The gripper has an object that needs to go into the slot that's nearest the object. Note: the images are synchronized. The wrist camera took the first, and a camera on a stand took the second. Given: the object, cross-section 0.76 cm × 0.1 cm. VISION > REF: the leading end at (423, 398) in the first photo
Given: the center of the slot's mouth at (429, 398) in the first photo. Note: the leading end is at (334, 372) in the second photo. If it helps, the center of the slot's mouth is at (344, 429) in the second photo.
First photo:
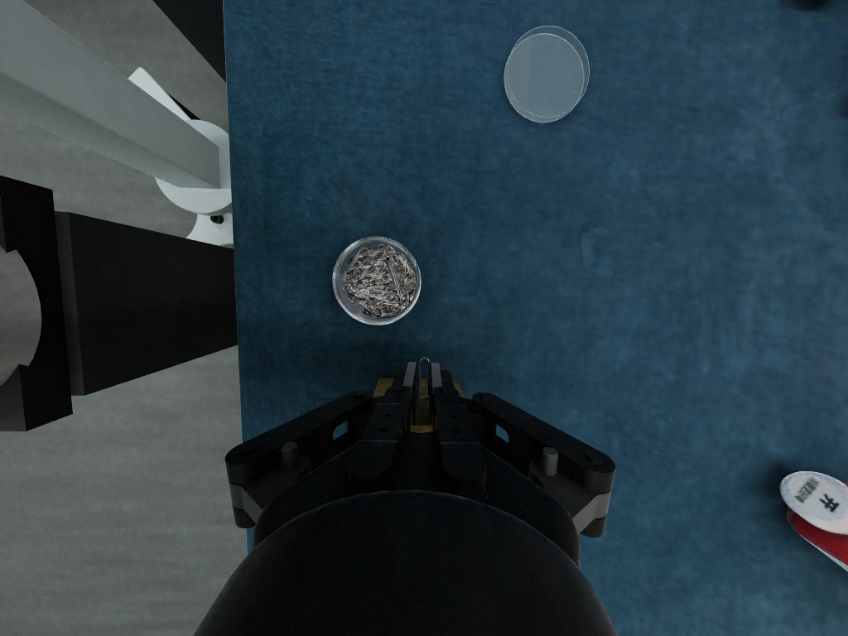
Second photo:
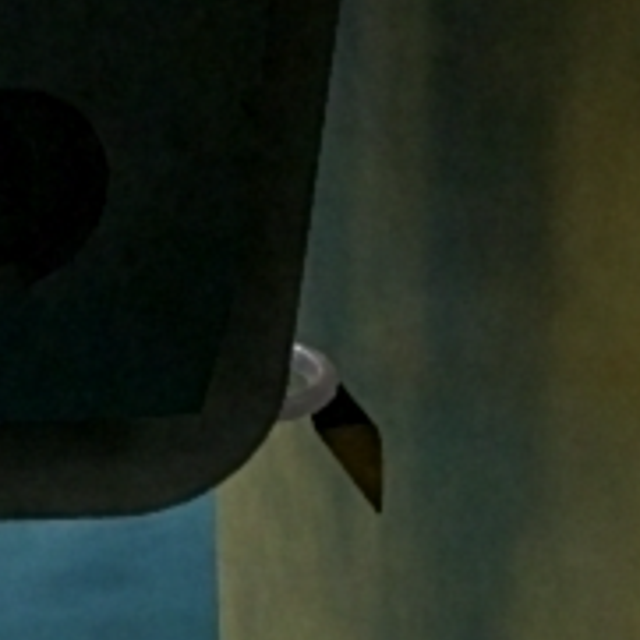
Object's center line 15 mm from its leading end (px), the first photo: (423, 377)
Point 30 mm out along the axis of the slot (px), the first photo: (430, 354)
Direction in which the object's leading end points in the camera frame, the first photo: [-0.01, 0.97, 0.22]
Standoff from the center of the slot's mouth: 1.5 mm
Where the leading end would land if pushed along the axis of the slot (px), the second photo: (377, 366)
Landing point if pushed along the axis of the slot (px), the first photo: (423, 400)

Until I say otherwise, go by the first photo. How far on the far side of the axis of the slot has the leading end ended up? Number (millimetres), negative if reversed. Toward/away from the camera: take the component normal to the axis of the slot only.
-4.7

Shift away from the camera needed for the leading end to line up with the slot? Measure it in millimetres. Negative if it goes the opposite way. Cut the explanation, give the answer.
4.7

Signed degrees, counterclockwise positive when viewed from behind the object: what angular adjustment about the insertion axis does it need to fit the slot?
+3.8

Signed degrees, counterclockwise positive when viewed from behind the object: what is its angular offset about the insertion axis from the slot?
-3.8

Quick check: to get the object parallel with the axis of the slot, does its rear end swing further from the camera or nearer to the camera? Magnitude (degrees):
6.9° further

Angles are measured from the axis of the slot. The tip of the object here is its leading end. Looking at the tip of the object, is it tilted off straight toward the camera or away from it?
Away

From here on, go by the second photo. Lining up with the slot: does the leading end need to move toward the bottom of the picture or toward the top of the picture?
Down
